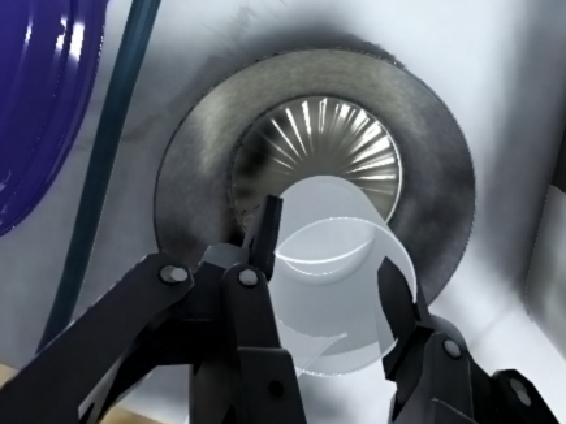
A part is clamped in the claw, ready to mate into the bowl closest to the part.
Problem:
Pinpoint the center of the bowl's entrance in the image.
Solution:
[321, 207]
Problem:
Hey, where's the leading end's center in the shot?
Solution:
[321, 227]
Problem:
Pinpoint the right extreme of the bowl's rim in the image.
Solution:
[473, 178]
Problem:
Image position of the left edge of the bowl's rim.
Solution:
[158, 240]
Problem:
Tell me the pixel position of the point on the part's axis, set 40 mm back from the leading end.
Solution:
[334, 282]
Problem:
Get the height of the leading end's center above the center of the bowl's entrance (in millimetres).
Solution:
4.5 mm
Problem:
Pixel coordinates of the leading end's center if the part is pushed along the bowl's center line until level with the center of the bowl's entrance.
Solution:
[320, 222]
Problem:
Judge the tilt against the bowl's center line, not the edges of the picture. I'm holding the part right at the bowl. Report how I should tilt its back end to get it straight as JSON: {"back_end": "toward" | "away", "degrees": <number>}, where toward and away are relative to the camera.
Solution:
{"back_end": "away", "degrees": 4}
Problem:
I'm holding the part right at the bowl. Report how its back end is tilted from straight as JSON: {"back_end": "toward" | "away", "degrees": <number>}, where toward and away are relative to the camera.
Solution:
{"back_end": "toward", "degrees": 4}
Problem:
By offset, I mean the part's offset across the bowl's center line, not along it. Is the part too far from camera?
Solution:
Yes
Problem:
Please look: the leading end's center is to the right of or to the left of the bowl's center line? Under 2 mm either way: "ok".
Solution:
ok
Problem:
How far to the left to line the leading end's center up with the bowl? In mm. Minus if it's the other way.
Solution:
-1.6
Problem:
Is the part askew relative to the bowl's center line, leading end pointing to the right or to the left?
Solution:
left
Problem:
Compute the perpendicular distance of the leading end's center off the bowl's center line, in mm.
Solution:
6.2 mm
